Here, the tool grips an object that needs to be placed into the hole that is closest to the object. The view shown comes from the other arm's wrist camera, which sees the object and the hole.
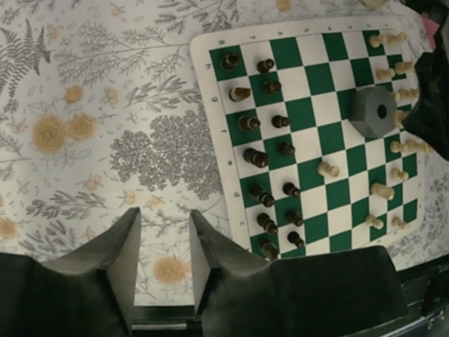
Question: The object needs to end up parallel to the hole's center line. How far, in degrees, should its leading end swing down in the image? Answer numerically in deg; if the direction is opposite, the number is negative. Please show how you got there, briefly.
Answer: Leading end at [397, 117]
10 mm back along its center line: [403, 118]
If it were straight, that would be at [403, 118]
The difference has a component of 0.1 px down in the image
At about 0.91 px/mm, that's 0.1 / 0.91 = 0.1 mm
Its back end leans asin(0.1 / 10) = 1° that way, so its leading end points up in the image
Answer: 1
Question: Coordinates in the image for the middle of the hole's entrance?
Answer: [382, 111]
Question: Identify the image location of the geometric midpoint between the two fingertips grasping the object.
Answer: [404, 114]
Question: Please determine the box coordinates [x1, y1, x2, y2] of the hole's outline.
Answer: [377, 104, 386, 119]
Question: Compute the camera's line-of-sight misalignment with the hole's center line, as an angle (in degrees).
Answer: 44
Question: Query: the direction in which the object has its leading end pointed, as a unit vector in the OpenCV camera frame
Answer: [0.01, -0.16, 0.99]
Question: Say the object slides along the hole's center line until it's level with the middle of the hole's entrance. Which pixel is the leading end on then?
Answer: [380, 117]
